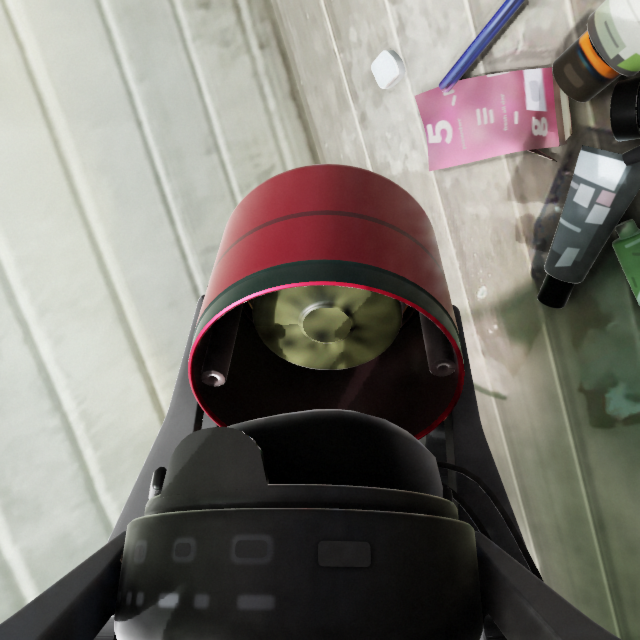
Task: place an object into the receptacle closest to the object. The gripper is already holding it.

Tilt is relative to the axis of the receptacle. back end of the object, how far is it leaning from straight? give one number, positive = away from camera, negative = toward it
+19.7°

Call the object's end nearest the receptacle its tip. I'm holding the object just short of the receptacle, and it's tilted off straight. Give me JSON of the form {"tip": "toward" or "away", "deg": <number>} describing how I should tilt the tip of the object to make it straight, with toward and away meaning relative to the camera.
{"tip": "away", "deg": 19.7}

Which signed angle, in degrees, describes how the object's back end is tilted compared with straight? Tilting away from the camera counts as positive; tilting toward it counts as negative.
+19.7°
